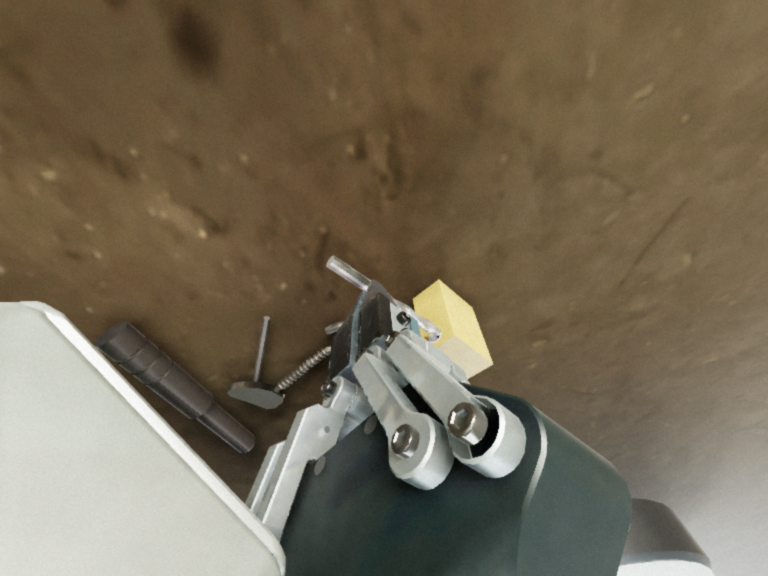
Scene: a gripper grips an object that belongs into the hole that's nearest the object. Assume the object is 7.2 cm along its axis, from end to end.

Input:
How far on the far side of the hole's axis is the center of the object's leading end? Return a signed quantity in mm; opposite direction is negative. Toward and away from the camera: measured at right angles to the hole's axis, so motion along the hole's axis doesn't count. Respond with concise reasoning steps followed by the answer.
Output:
Leading end at [437, 332], hole at [435, 335]
Gap along the axis ≈ 1.9 mm
Pushed straight in, it lands at [439, 334]
Its miss has a component of 2.4 px towards the camera
Scale that way ≈ 1.2 px/mm
Offset = 2.4 / 1.2 = 2.0 mm
=> -2.0
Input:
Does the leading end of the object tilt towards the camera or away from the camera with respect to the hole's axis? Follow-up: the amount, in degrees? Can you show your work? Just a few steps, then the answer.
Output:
Leading end at [437, 332]
50 mm back along its center line: [367, 285]
If it were straight, that would be at [369, 283]
The difference has a component of 0.5 px away from the camera
At about 0.93 px/mm, that's 0.5 / 0.93 = 0.5 mm
Its rear end leans asin(0.5 / 50) = 1° that way, so its leading end points towards the camera
=> 1° towards
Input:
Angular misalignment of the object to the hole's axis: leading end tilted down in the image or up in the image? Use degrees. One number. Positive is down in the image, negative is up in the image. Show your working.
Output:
Leading end at [437, 332]
50 mm back along its center line: [367, 285]
If it were straight, that would be at [369, 283]
The difference has a component of 3.5 px down in the image
At about 2.12 px/mm, that's 3.5 / 2.12 = 1.7 mm
Its rear end leans asin(1.7 / 50) = 2° that way, so its leading end points up in the image
=> -2
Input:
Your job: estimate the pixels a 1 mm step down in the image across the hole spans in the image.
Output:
1.8
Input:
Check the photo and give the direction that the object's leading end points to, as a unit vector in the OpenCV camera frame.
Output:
[0.73, 0.50, 0.47]
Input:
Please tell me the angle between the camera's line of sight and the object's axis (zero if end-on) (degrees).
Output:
51
